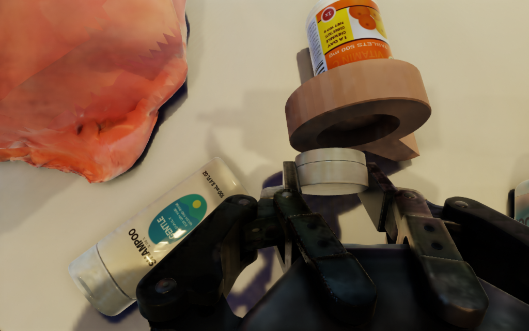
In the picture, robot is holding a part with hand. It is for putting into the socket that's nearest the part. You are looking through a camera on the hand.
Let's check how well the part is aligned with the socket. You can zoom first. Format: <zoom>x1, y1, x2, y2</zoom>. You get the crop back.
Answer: <zoom>210, 40, 440, 270</zoom>
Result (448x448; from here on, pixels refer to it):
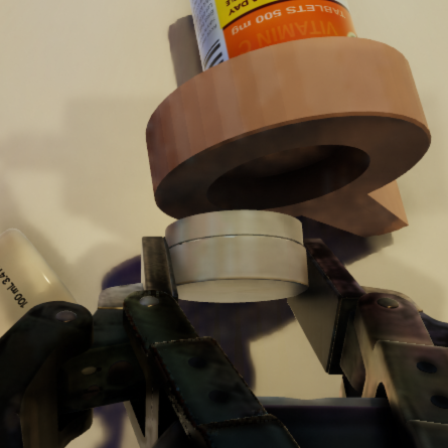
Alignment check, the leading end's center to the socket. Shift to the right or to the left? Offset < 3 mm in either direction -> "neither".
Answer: right
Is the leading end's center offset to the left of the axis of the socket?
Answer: yes
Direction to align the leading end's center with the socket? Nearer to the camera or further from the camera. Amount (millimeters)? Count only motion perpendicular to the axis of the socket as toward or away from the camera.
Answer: 5.7 mm nearer
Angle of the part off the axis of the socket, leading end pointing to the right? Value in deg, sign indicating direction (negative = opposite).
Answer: 8
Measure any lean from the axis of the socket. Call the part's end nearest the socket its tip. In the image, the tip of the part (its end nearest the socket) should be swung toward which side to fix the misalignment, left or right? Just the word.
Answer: left
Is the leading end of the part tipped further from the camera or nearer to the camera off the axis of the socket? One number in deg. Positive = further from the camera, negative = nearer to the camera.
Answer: 0
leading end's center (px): x=231, y=230
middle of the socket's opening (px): x=285, y=181
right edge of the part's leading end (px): x=301, y=225
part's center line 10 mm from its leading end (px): x=233, y=264
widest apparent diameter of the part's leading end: 136 px
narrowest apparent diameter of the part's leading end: 36 px
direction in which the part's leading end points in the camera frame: [0.01, -0.97, 0.25]
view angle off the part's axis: 74°
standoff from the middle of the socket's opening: 8.9 mm
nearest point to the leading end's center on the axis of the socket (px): x=292, y=212
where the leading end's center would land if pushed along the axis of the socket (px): x=226, y=201
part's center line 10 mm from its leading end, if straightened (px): x=238, y=264
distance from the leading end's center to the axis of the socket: 17.6 mm
